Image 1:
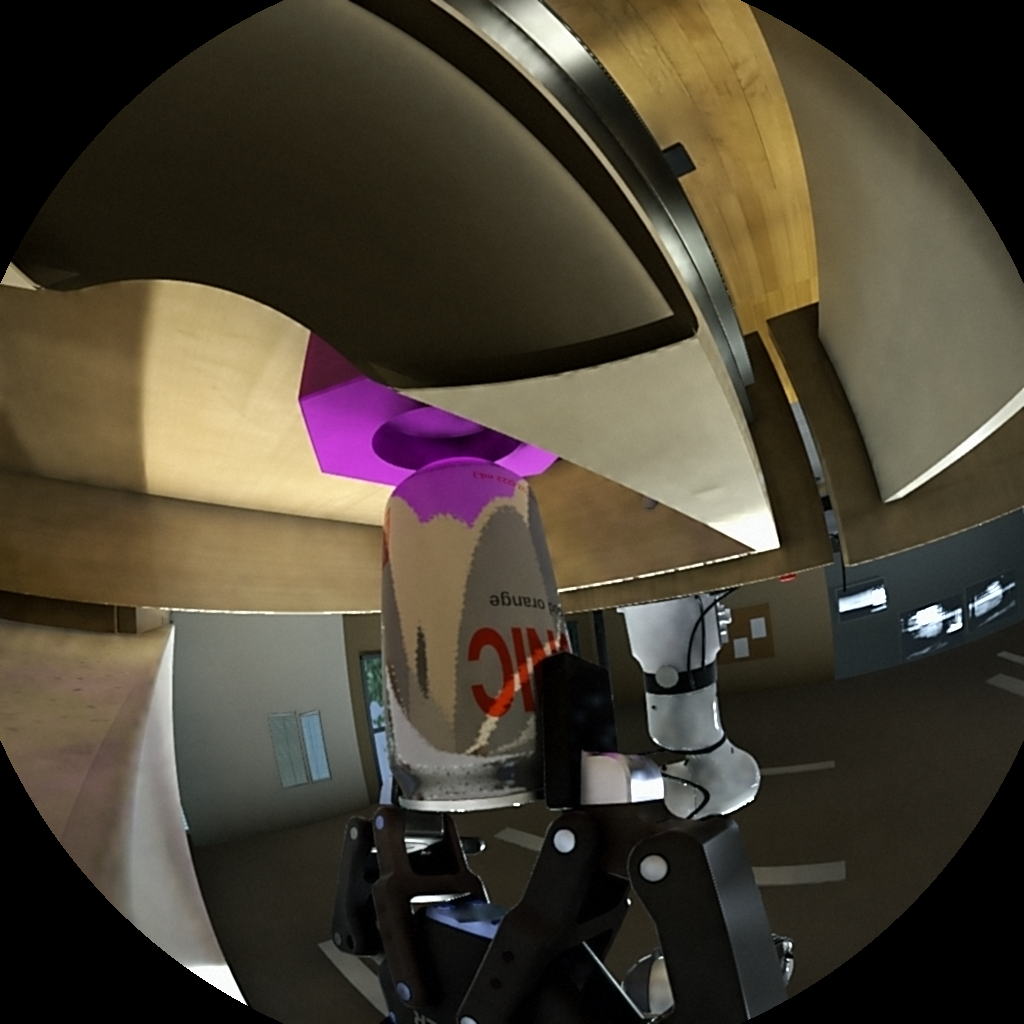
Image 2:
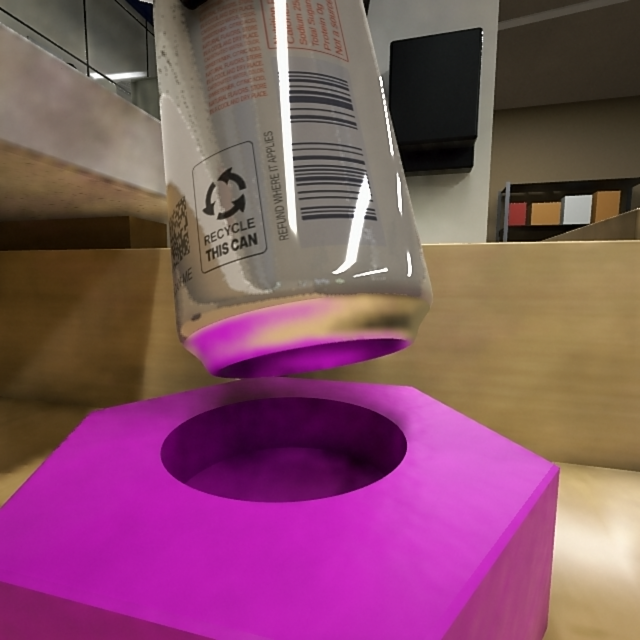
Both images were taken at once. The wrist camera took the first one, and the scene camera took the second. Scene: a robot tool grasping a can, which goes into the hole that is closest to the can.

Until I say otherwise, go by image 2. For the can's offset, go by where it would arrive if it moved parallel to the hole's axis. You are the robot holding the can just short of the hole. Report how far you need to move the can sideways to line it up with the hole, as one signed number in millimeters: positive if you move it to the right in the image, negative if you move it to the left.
-6.4 mm

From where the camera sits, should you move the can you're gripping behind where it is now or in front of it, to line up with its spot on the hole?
Behind

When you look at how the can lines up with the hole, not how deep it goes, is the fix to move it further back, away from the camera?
Yes

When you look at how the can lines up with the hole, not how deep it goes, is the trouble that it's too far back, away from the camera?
No

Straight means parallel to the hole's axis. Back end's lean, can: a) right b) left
b

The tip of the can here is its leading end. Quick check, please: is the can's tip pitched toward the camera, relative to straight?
Yes
